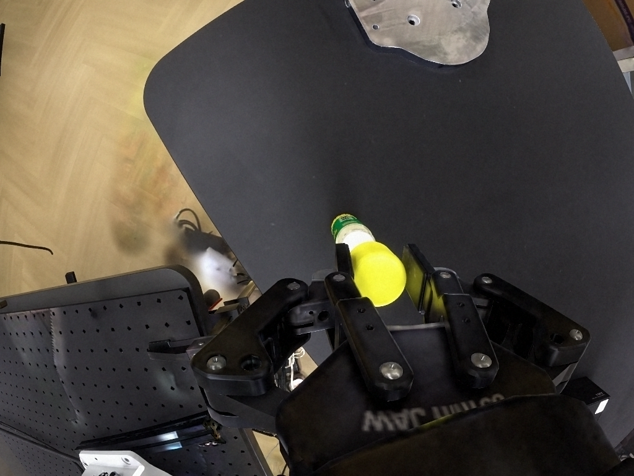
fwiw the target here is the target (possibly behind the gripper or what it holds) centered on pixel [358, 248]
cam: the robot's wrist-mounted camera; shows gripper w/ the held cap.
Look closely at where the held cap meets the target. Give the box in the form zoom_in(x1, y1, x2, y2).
zoom_in(310, 210, 410, 310)
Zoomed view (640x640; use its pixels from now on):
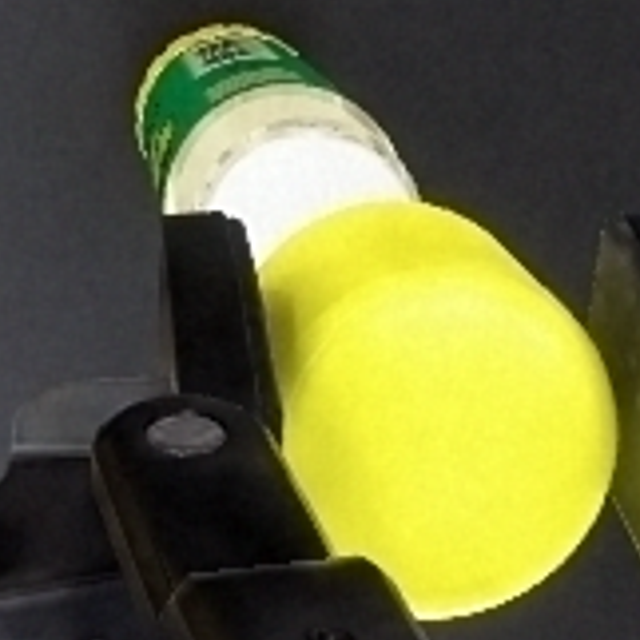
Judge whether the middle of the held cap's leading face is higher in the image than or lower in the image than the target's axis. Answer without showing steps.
Lower
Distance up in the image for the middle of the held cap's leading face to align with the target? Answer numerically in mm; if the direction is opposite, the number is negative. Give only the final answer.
5
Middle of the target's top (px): (312, 244)
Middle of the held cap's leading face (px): (386, 358)
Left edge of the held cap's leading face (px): (225, 359)
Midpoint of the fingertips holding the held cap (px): (413, 313)
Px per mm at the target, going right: 9.0
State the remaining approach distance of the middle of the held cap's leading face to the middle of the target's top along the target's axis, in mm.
Can't tell exactly when looking along the axis: about 21 to 44 mm. A side view would settle it.
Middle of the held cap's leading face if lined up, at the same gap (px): (353, 306)
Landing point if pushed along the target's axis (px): (341, 289)
